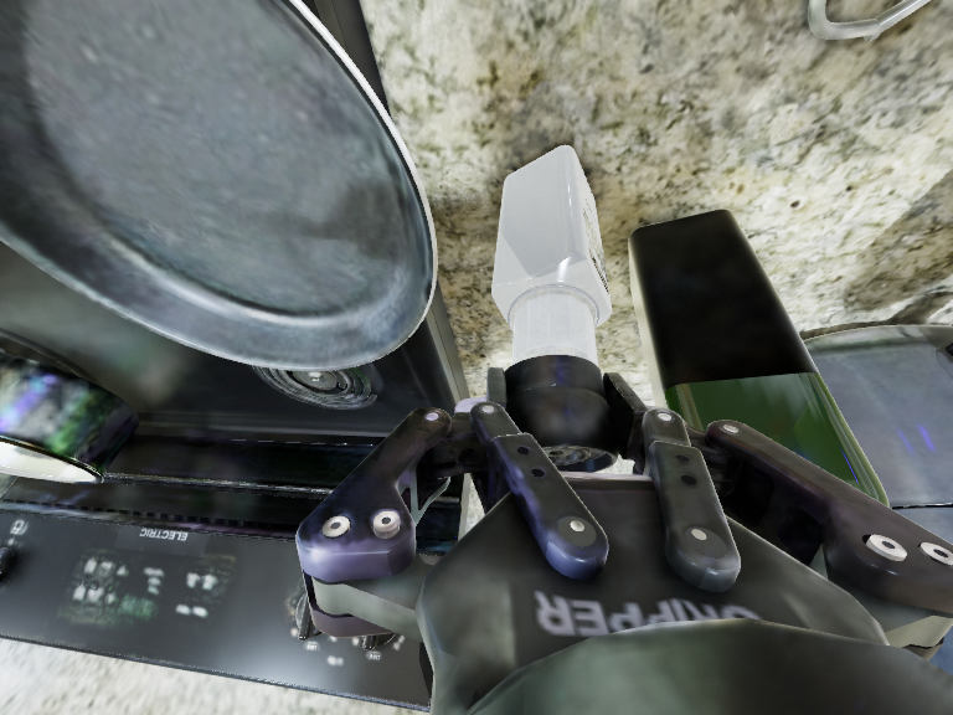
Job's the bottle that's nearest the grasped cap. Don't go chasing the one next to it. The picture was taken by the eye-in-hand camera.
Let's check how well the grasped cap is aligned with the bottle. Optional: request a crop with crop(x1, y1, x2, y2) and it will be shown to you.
crop(410, 270, 630, 490)
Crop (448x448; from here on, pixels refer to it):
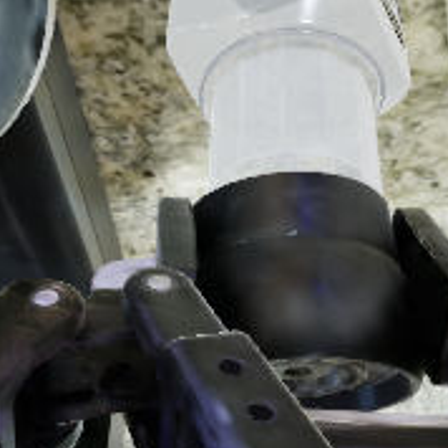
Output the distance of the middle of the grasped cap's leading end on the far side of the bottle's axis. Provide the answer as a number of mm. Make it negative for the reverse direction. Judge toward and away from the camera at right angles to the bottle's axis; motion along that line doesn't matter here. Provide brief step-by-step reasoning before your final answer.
Leading end at x=284, y=223, bottle at x=291, y=202
Gap along the axis ≈ 7.0 mm
Pushed straight on, it lands at x=283, y=199
Its miss has a component of 3.7 px towards the camera
Scale that way ≈ 2.43 px/mm
Offset = 3.7 / 2.43 = 1.5 mm
Answer: -1.5
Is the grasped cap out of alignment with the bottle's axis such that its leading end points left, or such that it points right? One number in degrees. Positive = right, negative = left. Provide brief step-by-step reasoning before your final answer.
Leading end at x=284, y=223
30 mm back along its center line: x=295, y=350
If it were straight, that would be at x=285, y=344
The difference has a component of 10.0 px right
At about 4.86 px/mm, that's 10.0 / 4.86 = 2.1 mm
Its rear end leans asin(2.1 / 30) = 4° that way, so its leading end points left
Answer: -4
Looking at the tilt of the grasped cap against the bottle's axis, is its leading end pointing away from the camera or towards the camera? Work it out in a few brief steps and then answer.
Leading end at x=284, y=223
30 mm back along its center line: x=295, y=350
If it were straight, that would be at x=285, y=344
The difference has a component of 6.3 px away from the camera
At about 2.03 px/mm, that's 6.3 / 2.03 = 3.1 mm
Its rear end leans asin(3.1 / 30) = 6° that way, so its leading end points towards the camera
Answer: Towards
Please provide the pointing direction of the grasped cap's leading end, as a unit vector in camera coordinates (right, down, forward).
[0.02, -0.85, 0.52]
